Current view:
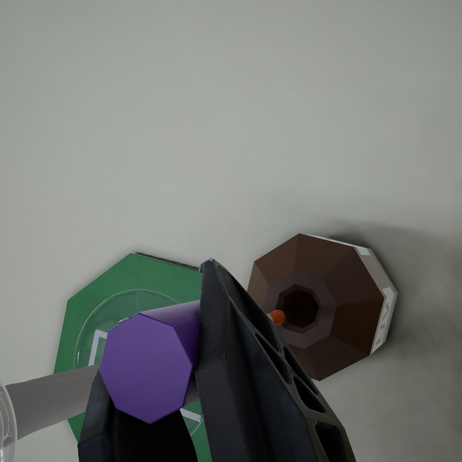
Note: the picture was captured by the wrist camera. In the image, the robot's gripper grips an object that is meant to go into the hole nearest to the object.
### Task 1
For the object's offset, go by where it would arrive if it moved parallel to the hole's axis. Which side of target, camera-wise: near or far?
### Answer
Far.

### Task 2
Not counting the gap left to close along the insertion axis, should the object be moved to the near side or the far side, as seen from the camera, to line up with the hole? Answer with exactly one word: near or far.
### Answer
near

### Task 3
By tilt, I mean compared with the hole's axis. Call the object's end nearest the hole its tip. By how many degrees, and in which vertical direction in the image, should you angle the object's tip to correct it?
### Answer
2° down
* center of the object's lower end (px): [279, 316]
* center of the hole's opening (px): [298, 309]
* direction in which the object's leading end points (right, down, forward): [0.39, 0.02, 0.92]
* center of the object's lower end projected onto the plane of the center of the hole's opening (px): [283, 315]
